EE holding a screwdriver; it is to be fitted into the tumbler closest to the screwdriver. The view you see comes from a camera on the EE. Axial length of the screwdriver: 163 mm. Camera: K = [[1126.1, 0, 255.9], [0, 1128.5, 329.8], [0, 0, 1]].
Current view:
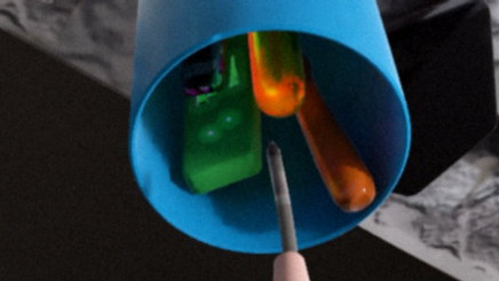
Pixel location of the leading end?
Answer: (271, 143)

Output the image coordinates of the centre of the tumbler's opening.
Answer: (270, 150)

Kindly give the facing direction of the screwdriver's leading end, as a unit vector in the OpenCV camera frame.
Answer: [-0.05, -0.71, 0.71]

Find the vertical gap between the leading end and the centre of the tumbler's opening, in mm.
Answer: 2.0

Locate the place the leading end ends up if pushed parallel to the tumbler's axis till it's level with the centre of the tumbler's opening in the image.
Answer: (271, 139)

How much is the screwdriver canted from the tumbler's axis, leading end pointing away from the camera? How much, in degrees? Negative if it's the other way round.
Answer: 1.1

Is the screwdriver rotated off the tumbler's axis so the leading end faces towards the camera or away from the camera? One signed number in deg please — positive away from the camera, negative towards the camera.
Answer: 1.1

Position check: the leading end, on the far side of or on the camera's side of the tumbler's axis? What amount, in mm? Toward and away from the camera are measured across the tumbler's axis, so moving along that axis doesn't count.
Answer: 4.0 mm to the camera's side

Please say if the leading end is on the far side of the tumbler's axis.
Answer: No

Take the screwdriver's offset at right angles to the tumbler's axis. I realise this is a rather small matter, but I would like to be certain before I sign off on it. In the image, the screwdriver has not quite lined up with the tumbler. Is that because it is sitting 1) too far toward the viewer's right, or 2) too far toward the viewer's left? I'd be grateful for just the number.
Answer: 1
